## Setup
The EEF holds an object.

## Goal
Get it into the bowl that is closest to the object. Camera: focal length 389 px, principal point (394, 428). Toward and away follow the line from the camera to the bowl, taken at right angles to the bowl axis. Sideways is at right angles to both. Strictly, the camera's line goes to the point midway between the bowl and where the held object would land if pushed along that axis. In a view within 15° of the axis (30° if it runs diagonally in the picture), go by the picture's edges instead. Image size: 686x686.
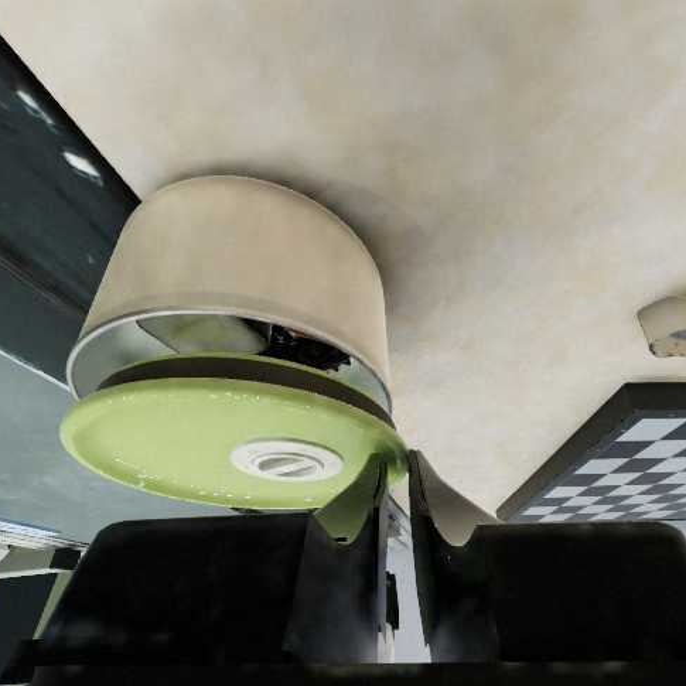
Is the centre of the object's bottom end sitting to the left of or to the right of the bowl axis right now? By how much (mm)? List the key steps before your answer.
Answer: Leading end at (260, 433), bowl at (249, 414)
Gap along the axis ≈ 6.9 mm
Pushed straight in, it lands at (262, 417)
Its miss has a component of 14.0 px to the right
Scale that way ≈ 2.65 px/mm
Offset = 14.0 / 2.65 = 5.3 mm
Final answer: 5.3 mm right
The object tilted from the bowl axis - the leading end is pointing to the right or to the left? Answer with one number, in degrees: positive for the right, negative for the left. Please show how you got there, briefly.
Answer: Leading end at (260, 433)
10 mm back along its center line: (257, 456)
If it were straight, that would be at (257, 456)
The difference has a component of 0.2 px to the left
At about 2.75 px/mm, that's 0.2 / 2.75 = 0.1 mm
Its rear end leans asin(0.1 / 10) = 1° that way, so its leading end points to the right
Final answer: 1
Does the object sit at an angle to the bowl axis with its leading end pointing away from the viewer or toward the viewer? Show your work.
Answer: If it were straight, the object would be seen about 63° from end-on
It's seen about 66° from end-on
Its rear end leans 66 - 63 = 3° away from the viewer, so its leading end points toward the viewer
Final answer: toward
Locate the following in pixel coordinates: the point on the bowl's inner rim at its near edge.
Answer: (259, 319)
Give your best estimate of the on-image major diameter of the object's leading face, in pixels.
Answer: 299
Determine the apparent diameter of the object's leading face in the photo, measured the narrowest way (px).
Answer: 119
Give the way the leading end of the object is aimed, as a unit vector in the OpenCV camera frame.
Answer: [-0.03, -0.90, 0.43]
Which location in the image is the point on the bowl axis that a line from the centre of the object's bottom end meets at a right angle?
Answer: (246, 430)
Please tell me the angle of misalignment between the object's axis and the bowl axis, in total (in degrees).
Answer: 3
